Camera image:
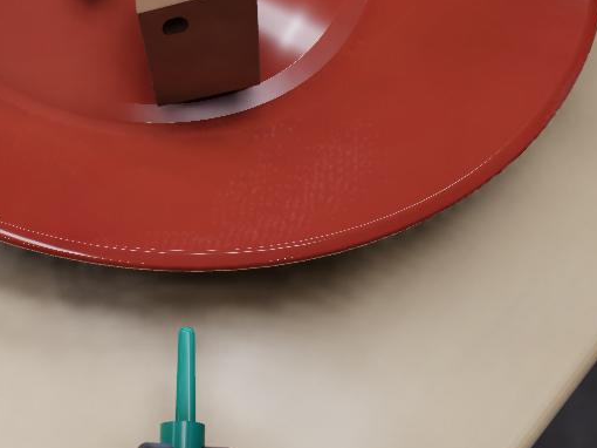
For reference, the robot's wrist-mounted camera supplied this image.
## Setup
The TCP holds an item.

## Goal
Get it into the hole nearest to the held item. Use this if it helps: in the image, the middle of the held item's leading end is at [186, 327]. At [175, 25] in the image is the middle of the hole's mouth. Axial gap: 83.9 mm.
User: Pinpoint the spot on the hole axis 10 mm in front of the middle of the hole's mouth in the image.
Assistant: [178, 57]
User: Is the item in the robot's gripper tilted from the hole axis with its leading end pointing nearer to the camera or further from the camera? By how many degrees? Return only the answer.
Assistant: 7 degrees nearer
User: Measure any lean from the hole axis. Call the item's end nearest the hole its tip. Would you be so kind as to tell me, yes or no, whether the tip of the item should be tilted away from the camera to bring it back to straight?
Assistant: Yes
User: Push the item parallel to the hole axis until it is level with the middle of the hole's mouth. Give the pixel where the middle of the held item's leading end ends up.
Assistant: [160, 28]
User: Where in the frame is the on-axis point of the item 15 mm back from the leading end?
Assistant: [185, 393]
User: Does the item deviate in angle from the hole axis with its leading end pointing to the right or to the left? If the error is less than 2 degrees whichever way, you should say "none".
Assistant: right
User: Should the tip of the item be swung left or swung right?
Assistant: It should be swung left.
